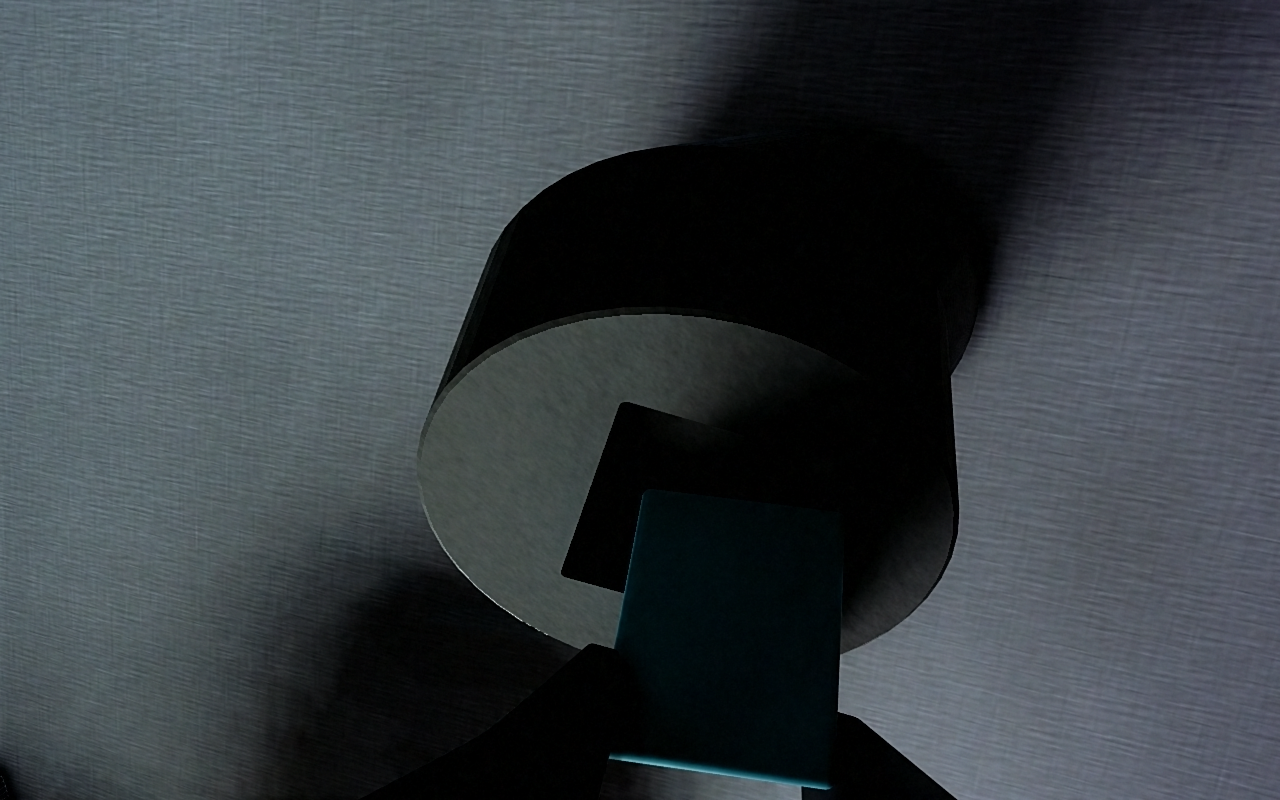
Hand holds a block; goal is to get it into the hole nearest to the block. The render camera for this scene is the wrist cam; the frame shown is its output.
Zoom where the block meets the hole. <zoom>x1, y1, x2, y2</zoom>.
<zoom>480, 100, 1180, 800</zoom>
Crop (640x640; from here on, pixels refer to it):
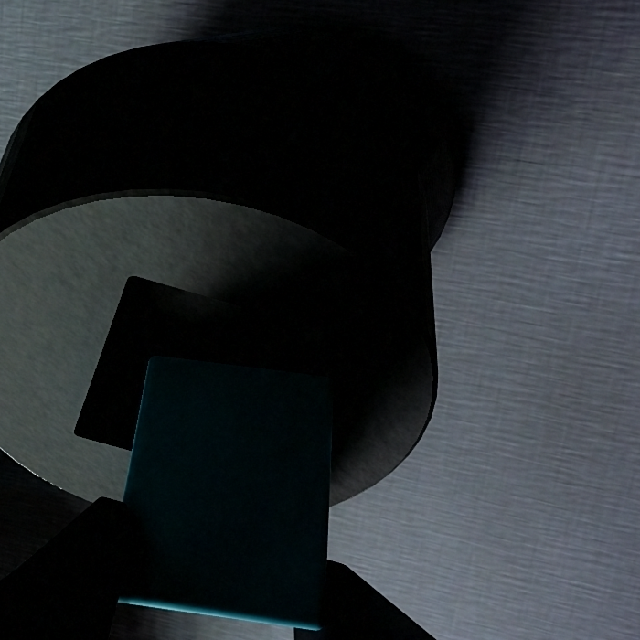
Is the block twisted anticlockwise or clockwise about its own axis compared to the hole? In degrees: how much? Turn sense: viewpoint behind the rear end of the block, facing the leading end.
13° anticlockwise
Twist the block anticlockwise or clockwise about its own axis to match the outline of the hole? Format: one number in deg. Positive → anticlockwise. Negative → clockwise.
-13
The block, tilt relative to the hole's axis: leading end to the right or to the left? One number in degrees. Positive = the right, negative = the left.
0
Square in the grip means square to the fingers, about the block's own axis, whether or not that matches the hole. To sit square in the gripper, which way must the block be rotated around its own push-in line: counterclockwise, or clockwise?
It must be rotated clockwise, by 14 degrees.
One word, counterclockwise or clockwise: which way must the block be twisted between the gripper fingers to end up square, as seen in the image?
clockwise
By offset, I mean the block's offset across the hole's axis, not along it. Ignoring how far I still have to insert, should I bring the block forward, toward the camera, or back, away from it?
I should bring it forward.
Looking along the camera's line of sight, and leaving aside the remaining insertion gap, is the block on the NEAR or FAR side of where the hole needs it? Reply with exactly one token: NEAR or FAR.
FAR
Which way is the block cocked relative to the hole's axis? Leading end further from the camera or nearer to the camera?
nearer
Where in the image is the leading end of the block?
x=232, y=438
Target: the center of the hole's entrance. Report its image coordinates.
x=183, y=384
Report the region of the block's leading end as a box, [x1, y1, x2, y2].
[146, 351, 335, 512]
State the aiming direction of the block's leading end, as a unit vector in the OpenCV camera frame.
[0.15, -0.73, 0.67]
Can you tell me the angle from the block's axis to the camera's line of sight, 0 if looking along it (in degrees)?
56
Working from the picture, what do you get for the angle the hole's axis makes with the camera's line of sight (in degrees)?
49
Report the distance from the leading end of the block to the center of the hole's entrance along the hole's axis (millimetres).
4.3
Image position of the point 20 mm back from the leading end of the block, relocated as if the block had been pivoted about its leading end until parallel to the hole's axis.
x=221, y=540
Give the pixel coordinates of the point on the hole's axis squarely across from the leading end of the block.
x=180, y=404
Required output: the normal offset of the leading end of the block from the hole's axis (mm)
11.5
